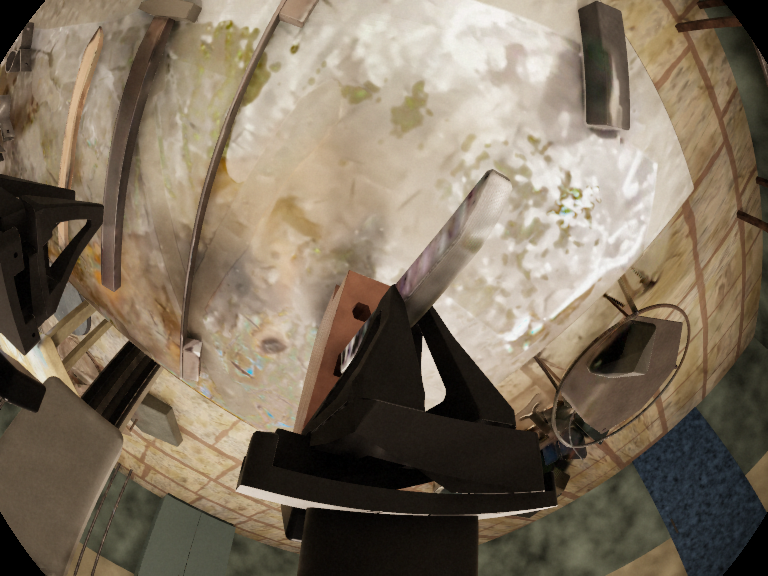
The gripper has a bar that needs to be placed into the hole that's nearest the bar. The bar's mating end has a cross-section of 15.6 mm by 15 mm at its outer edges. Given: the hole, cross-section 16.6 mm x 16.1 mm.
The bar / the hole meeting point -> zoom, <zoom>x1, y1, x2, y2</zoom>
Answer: <zoom>280, 320, 380, 420</zoom>
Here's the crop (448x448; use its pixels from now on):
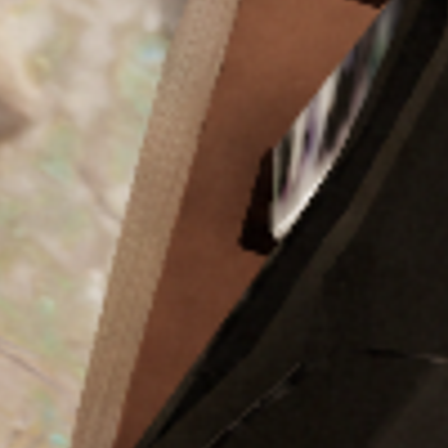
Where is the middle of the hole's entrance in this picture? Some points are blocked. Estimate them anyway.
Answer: (301, 212)
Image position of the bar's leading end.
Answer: (317, 201)
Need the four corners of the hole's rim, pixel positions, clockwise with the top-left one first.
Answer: (264, 145), (363, 177), (339, 279), (237, 247)
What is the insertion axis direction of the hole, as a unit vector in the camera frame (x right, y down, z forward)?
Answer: [-0.37, 0.46, 0.81]
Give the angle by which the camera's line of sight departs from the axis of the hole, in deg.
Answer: 21
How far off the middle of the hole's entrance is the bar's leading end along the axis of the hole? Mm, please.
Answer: 3 mm
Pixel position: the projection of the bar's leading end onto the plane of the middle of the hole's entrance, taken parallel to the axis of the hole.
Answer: (311, 206)
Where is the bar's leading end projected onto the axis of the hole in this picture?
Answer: (307, 206)
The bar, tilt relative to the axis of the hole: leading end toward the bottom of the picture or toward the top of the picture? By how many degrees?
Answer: Can't tell exactly from this view: probably between 2 deg up and 27 deg down. I'd look again from closer, or from another side.
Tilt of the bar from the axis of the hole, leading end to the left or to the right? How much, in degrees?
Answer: Can't tell exactly from this view: somewhere between 30 deg left and 1 deg left. I'd look again from closer, or from another side.
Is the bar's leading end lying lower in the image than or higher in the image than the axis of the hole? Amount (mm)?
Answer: 1 mm higher
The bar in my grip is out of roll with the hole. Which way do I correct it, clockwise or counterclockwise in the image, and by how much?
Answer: Clockwise, by 11°.
